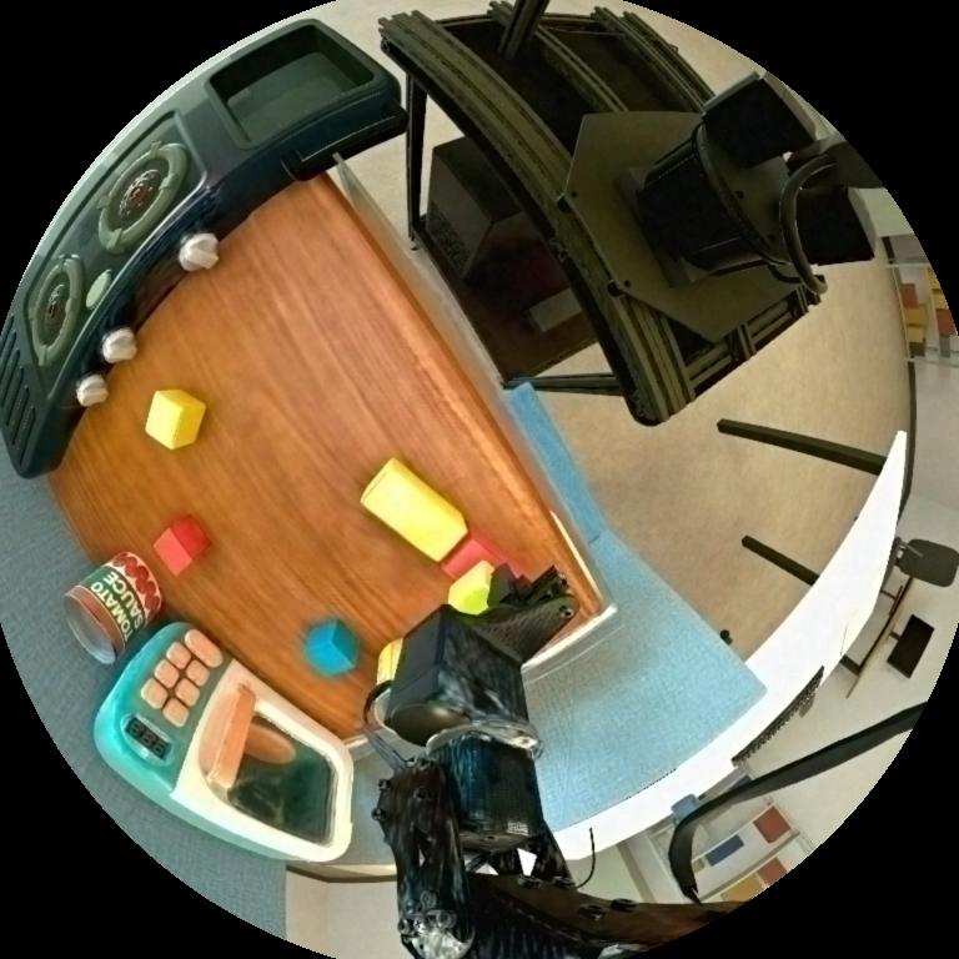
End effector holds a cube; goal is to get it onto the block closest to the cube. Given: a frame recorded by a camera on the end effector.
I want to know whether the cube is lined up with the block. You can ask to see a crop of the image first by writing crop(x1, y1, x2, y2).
crop(350, 500, 550, 700)
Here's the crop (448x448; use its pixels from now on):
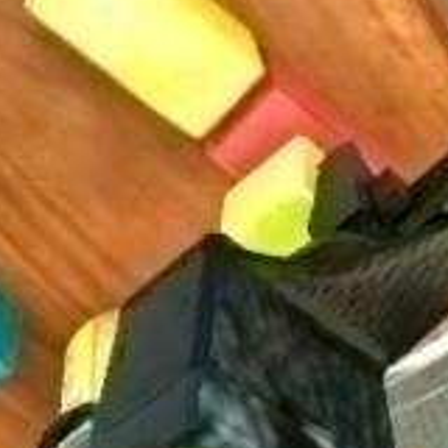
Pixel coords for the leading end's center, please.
x=298, y=197
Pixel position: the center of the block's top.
x=319, y=178
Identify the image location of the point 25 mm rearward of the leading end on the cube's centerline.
x=298, y=247
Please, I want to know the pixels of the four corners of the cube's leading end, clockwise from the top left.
x=222, y=195, x=301, y=129, x=374, y=197, x=295, y=257
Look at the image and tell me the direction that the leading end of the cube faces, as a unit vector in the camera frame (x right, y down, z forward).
[0.01, -0.22, 0.97]
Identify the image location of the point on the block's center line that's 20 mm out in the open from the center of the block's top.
x=334, y=217
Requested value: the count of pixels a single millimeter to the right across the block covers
3.5
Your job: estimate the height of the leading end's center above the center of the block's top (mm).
8.5 mm
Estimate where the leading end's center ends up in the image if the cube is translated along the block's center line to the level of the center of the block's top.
x=292, y=181
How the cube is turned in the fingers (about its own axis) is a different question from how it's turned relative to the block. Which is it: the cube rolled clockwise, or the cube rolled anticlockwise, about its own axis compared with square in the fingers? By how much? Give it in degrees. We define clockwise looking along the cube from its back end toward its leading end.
clockwise, 1 degree
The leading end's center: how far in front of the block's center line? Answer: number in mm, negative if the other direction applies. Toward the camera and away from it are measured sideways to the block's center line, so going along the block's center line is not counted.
+2.3
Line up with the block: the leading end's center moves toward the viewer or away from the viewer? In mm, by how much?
away, 2.3 mm
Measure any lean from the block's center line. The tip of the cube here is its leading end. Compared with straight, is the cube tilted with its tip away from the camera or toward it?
It's tilted with its tip away from the camera.
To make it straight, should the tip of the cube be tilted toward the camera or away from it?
The tip should be tilted 5° toward the camera.
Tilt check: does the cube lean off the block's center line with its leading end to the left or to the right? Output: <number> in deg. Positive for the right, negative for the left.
+9
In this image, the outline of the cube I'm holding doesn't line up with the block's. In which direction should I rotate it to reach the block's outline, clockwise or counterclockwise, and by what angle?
Counterclockwise, 3°.
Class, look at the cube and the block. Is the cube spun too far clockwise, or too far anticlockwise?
clockwise
